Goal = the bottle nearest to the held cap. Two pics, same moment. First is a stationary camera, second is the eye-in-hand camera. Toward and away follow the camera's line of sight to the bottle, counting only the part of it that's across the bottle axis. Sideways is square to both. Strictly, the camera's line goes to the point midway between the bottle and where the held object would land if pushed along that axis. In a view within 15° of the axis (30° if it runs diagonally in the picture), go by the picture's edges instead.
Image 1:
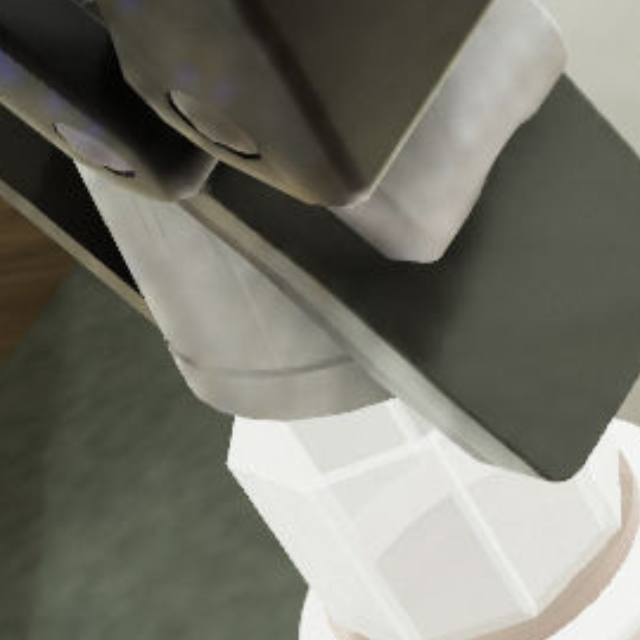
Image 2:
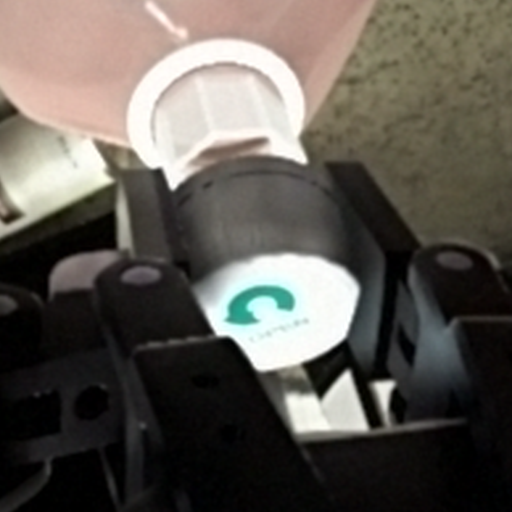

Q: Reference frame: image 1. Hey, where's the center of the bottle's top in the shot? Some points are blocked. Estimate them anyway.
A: x=377, y=368
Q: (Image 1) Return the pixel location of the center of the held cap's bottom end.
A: x=382, y=285
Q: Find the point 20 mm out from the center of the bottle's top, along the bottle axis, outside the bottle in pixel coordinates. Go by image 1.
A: x=244, y=155
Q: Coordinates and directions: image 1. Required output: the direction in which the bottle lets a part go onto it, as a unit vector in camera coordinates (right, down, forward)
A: [0.38, 0.76, 0.53]
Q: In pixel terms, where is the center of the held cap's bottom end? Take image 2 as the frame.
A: x=247, y=222
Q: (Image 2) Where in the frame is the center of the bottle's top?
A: x=236, y=187
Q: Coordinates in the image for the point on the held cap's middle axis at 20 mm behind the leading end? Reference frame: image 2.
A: x=265, y=314
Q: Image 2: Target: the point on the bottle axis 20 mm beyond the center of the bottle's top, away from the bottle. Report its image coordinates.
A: x=260, y=268
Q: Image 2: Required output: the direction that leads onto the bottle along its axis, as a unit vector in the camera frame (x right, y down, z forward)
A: [-0.06, -0.57, 0.82]
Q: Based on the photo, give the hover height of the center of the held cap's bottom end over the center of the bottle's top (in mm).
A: 3.8 mm
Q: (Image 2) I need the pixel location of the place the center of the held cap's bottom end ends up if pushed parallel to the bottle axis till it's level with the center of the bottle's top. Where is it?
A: x=243, y=207
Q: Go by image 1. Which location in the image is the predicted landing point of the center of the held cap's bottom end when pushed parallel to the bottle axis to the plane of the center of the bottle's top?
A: x=406, y=324
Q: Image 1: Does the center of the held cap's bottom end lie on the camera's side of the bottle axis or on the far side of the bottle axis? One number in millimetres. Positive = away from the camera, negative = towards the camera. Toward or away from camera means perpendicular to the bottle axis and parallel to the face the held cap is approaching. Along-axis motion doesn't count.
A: 3.2
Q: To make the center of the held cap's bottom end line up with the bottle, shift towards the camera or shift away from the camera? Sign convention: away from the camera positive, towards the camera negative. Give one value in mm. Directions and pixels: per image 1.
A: -3.2
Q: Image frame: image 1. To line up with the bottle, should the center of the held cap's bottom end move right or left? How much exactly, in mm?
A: Left, 3.5 mm
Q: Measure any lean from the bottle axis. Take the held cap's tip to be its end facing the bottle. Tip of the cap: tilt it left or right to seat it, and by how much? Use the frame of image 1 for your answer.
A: Right by 6.0°
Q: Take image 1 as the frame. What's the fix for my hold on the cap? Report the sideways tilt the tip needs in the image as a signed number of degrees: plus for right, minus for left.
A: 6.0°
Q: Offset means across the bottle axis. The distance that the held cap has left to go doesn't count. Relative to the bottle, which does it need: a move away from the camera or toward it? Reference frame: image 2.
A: toward
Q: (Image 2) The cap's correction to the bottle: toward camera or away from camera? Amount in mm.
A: Toward camera, 4.7 mm.
